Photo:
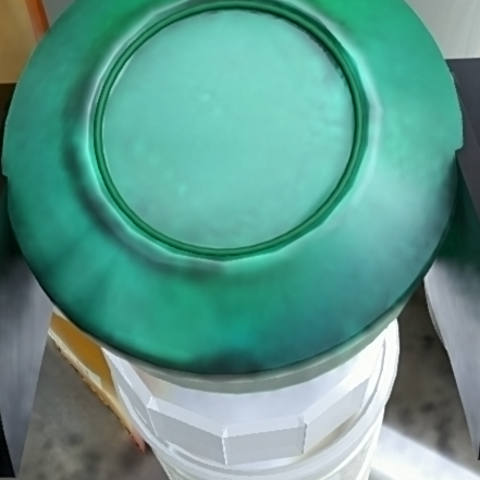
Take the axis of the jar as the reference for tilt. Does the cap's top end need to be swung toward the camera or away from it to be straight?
The top end needs to be swung away from the camera.
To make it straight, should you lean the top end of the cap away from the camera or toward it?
away
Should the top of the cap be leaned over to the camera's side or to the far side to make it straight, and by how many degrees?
To the far side, 7 degrees.
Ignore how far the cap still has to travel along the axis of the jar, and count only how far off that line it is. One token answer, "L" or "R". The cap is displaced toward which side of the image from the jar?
R
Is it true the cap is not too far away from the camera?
No
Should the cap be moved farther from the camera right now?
No
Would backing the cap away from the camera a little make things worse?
Yes
